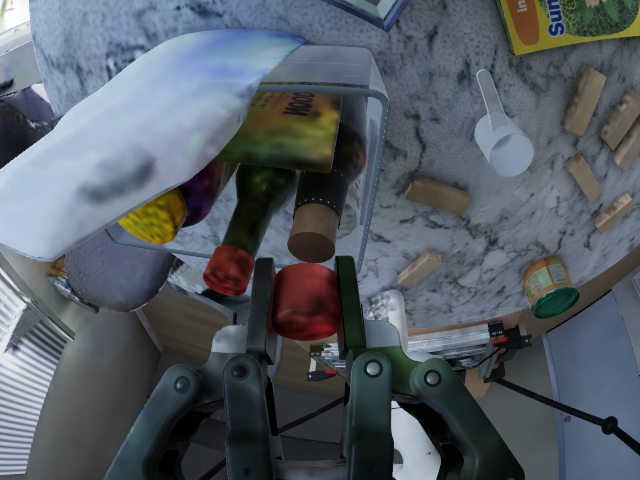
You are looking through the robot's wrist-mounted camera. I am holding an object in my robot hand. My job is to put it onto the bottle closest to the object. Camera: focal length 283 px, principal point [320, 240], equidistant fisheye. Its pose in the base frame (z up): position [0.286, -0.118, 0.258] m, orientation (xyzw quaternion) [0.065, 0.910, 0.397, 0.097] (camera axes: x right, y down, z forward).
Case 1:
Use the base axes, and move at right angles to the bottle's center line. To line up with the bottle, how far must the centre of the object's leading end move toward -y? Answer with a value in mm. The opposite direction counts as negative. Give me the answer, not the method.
0.3
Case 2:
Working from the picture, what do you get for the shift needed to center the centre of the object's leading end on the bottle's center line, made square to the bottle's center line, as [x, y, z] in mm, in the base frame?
[0.5, -0.3, 0.0]
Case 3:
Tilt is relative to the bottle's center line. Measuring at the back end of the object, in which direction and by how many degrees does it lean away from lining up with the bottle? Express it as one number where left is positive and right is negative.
-9°
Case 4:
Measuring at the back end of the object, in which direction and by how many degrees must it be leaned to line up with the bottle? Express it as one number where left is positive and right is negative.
+9°
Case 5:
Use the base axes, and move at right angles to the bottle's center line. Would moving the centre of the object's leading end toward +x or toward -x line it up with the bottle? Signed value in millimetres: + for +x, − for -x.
0.5
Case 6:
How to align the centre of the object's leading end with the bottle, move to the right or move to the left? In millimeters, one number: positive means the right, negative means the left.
-0.6
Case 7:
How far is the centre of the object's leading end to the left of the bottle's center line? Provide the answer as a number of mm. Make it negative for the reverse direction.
-0.6
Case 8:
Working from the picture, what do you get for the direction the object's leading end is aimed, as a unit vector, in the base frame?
[0.16, -0.01, -0.99]
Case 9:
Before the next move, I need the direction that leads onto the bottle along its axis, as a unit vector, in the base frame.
[0.00, 0.00, -1.00]
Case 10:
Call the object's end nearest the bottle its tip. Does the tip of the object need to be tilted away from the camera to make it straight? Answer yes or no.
no
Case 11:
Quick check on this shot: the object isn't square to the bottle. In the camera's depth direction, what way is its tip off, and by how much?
Away from the camera, 3°
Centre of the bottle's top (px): [311, 248]
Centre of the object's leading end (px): [306, 282]
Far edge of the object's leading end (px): [303, 299]
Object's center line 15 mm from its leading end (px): [306, 315]
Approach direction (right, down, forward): [0.12, -0.74, 0.67]
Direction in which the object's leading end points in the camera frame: [-0.04, -0.73, 0.69]
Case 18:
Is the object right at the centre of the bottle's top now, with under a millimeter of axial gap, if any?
No
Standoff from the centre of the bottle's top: 17.6 mm
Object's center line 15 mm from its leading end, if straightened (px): [299, 315]
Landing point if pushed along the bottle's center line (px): [312, 248]
